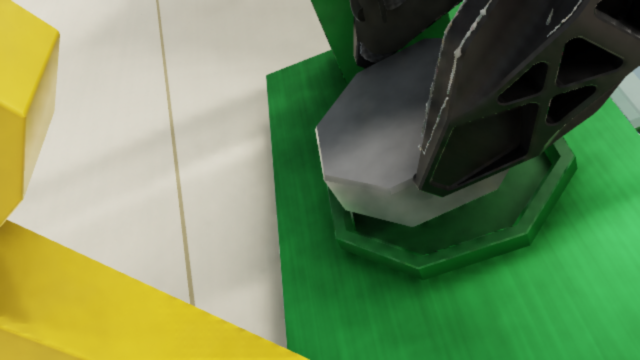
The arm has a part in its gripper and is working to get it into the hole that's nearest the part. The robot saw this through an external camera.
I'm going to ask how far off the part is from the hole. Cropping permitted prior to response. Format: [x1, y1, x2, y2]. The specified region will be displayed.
[270, 0, 630, 360]
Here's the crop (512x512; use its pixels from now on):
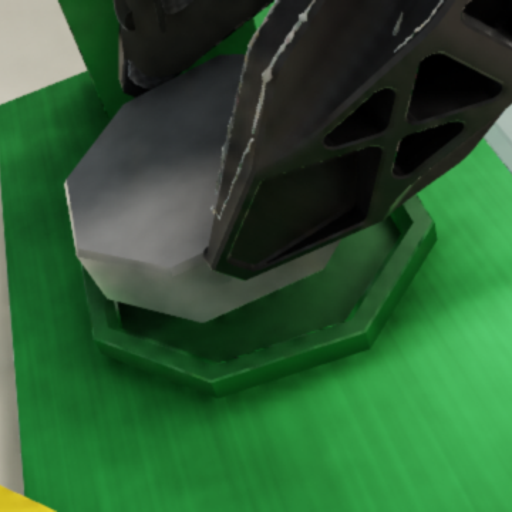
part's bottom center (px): [227, 205]
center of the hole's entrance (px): [241, 235]
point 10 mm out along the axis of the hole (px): [226, 189]
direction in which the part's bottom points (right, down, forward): [0.47, 0.65, 0.60]
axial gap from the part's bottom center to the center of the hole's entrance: 7.4 mm
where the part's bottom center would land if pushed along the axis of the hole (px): [239, 238]
